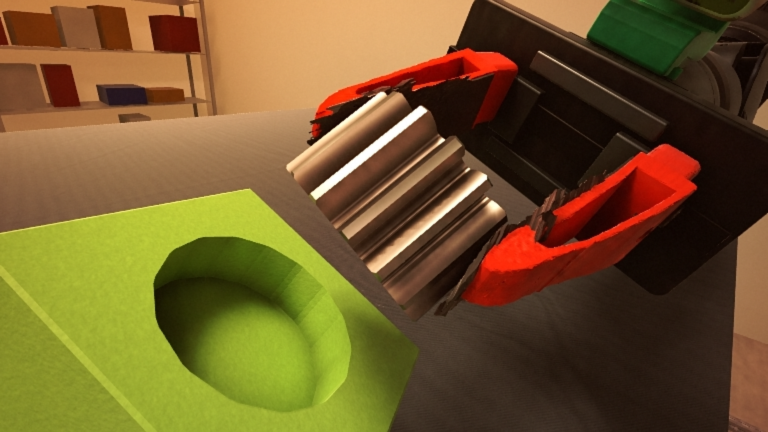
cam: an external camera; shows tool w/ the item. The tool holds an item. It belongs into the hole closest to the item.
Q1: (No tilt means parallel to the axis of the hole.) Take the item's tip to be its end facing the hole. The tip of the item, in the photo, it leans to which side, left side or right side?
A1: left
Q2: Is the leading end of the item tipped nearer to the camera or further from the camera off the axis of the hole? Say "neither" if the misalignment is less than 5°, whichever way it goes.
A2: nearer
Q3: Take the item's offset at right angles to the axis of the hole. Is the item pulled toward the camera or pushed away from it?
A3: pushed
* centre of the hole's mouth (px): x=266, y=310
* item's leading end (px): x=349, y=245
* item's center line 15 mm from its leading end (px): x=402, y=201
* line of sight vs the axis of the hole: 51°
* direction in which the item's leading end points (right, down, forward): [-0.77, 0.63, -0.11]
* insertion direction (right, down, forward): [-0.62, 0.72, 0.32]
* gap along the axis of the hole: 23.9 mm
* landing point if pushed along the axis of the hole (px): x=290, y=315
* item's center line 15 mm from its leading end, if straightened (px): x=393, y=193
